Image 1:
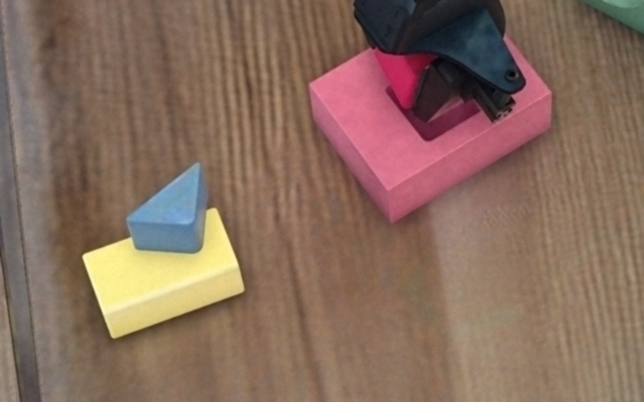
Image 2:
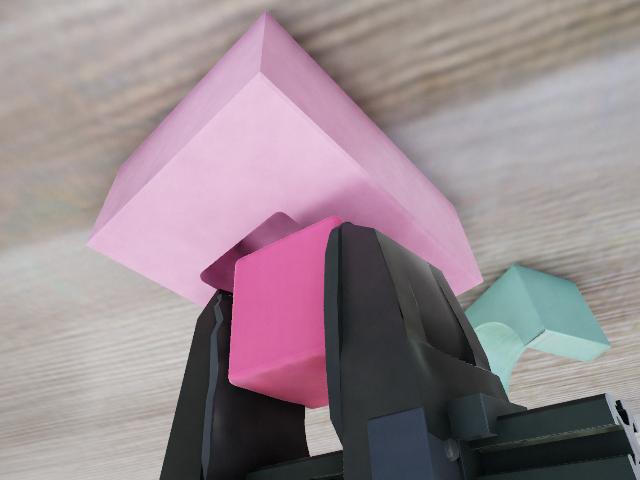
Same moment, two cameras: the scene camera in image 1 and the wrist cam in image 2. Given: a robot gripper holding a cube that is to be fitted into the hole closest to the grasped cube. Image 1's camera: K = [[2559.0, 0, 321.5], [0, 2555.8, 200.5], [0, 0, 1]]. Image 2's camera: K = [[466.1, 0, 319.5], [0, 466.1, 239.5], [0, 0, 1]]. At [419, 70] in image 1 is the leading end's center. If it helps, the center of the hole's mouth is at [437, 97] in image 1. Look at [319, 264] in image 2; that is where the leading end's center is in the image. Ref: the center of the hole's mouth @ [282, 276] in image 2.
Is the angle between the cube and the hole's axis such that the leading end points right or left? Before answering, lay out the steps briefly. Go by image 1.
Leading end at [419, 70]
10 mm back along its center line: [423, 59]
If it were straight, that would be at [418, 59]
The difference has a component of 4.9 px right
At about 2.39 px/mm, that's 4.9 / 2.39 = 2.1 mm
Its back end leans asin(2.1 / 10) = 12° that way, so its leading end points left
So: left

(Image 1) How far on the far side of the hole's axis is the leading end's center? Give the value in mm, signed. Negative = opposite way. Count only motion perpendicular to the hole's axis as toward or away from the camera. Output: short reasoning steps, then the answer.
Image 1: leading end at [419, 70], hole at [437, 97]
Image 2: leading end at [319, 264], hole at [282, 276]
Let g be the gap along the axis, d the offset away from image 1's camera, and s the offset to the right in image 1
s ≈ -6.8 mm
In image 1 it looks 11.6 mm out along the axis: 0.48 g + 0.88 d + 0.01 s = 11.6
In image 2 it looks -3.0 mm out along the axis: 0.75 g - 0.18 d + 0.64 s = -3.0
Solving: g = 4.4 mm, d = 10.9 mm
So: 10.9

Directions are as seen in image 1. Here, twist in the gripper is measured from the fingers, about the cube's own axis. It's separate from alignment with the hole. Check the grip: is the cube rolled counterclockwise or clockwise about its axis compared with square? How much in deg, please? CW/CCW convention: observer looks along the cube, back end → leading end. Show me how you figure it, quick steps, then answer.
Across its leading end, its midline runs from [387, 82] to [451, 59]
Square in the fingers, that would run from [390, 87] to [448, 54]
So it's rolled about 10° clockwise
So: 10° clockwise

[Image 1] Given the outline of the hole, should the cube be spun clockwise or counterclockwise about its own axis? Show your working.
Across its leading end, its midline runs from [387, 82] to [451, 59]
Matched to the hole, that would run from [389, 85] to [449, 55]
So it's rolled about 7° clockwise
So: counterclockwise

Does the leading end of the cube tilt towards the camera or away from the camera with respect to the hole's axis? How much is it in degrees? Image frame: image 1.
2° away

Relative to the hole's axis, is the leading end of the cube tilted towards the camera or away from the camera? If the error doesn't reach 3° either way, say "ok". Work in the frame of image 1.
ok
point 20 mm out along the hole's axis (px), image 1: [436, 74]
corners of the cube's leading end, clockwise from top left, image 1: [372, 52], [436, 30], [466, 88], [402, 111]
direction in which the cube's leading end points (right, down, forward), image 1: [-0.14, 0.41, 0.90]
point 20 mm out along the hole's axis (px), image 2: [282, 341]
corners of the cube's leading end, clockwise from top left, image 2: [229, 259], [335, 210], [402, 269], [306, 303]
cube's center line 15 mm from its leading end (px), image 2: [322, 321]
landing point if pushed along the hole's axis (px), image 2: [318, 251]
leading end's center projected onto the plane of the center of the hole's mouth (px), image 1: [419, 75]
